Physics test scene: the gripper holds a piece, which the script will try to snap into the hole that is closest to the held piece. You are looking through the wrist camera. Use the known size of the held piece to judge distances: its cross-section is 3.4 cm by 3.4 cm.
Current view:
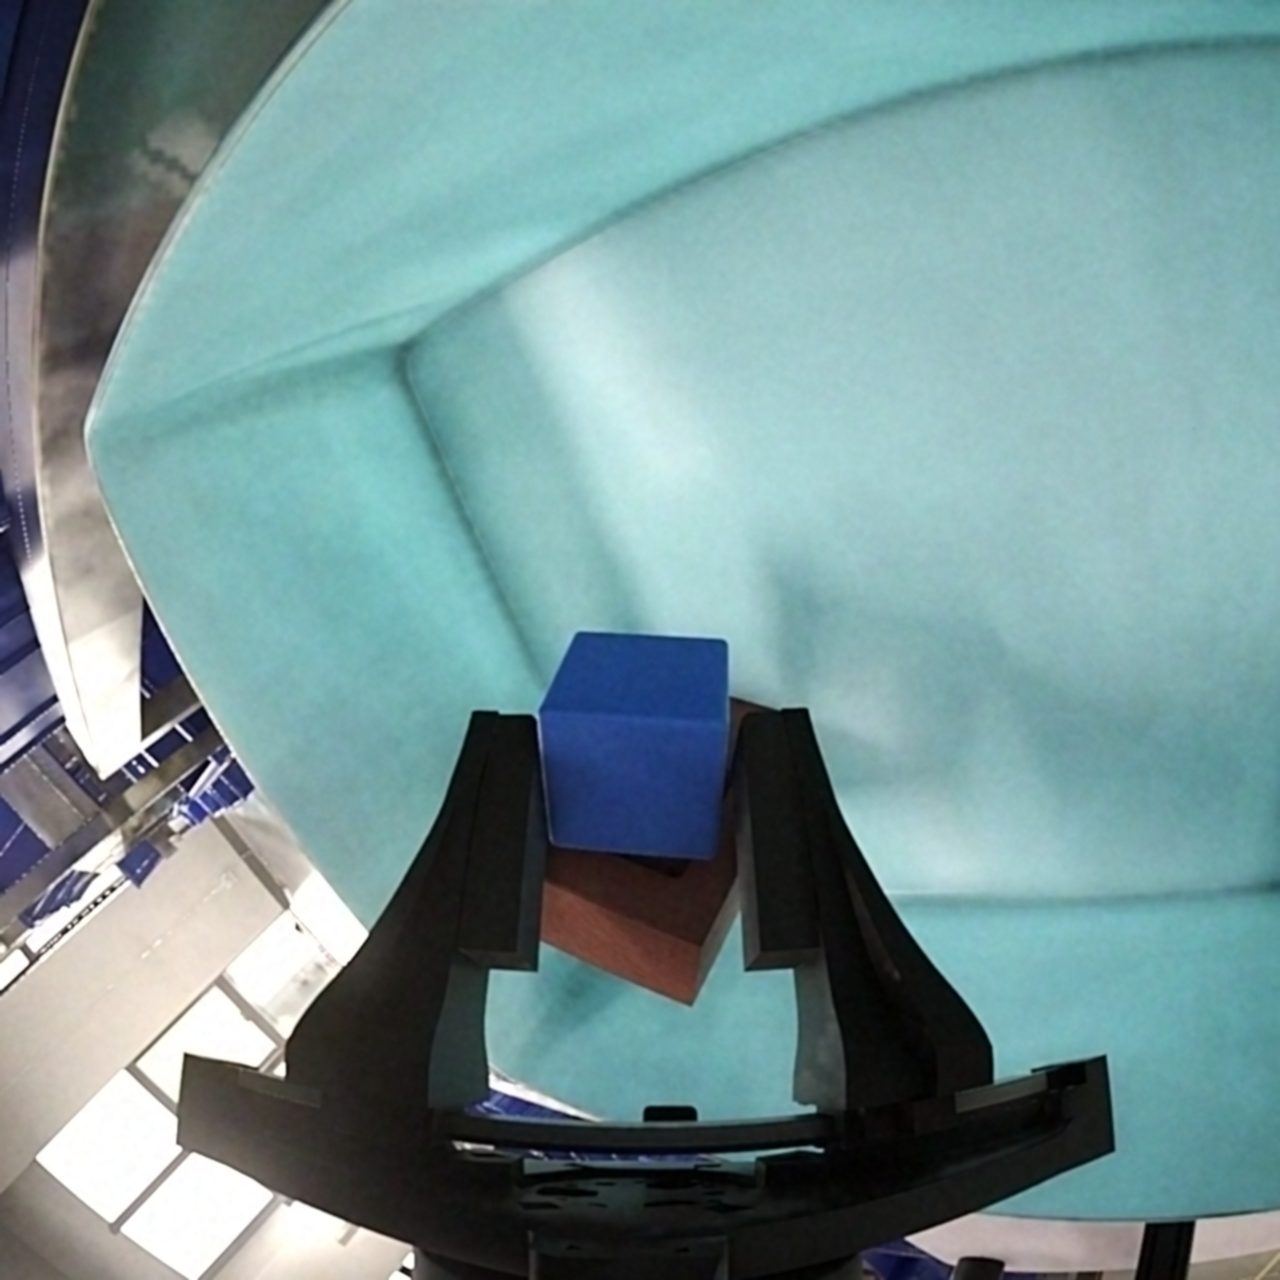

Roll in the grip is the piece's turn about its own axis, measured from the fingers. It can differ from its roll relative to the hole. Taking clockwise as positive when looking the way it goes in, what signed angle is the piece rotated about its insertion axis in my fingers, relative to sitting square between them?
6.1°
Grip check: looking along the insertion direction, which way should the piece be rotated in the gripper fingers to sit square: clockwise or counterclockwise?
Counterclockwise
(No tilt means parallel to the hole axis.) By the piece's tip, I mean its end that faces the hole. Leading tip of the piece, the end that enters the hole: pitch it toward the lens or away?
Away
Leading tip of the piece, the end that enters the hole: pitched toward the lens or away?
Toward the lens
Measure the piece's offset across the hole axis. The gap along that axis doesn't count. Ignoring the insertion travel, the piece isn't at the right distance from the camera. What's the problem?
It's too close to the camera.
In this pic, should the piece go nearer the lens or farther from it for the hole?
Farther
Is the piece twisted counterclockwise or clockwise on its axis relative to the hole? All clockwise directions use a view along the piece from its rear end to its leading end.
Counterclockwise
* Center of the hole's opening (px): (640, 797)
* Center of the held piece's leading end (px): (641, 803)
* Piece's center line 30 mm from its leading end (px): (641, 687)
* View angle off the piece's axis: 49.2°
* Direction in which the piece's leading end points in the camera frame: [0.00, 0.90, 0.44]
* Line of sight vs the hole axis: 42.9°
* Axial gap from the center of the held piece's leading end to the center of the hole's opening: 9 mm
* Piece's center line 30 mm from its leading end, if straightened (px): (641, 697)
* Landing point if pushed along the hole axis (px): (641, 830)
